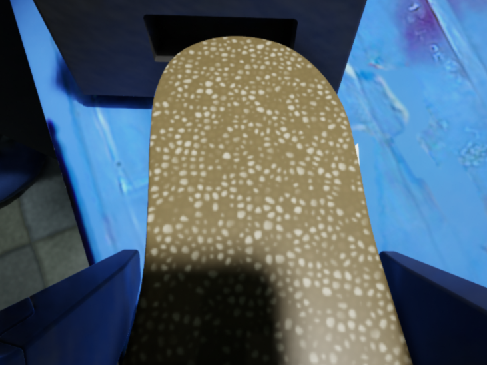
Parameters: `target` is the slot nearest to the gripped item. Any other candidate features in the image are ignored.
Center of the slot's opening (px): [221, 41]
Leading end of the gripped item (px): [242, 52]
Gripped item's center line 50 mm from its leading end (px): [240, 159]
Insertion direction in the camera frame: [0.04, -0.86, 0.51]
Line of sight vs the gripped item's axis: 42°
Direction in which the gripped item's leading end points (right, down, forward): [0.02, -0.86, 0.51]
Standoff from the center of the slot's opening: 3.2 mm
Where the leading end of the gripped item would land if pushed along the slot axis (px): [243, 47]
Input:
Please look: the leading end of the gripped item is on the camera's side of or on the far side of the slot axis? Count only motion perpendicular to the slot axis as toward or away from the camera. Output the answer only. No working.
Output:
Far side
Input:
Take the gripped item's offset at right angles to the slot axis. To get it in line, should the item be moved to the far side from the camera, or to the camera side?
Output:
To the camera side, 1.7 mm.
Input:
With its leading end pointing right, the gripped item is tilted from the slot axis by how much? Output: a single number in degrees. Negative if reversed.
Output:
-1
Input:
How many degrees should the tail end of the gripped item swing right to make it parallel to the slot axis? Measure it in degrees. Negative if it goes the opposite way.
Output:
-1
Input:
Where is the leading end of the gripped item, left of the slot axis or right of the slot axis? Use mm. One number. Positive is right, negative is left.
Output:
8.8
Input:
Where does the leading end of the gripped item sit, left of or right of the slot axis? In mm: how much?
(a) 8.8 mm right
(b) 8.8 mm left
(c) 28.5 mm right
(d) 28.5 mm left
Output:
a
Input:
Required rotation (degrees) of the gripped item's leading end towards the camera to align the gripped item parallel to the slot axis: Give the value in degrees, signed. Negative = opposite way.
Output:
0
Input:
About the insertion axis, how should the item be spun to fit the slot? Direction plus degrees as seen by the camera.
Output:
CCW 3°
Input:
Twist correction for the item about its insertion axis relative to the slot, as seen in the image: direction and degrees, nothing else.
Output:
counterclockwise 3°
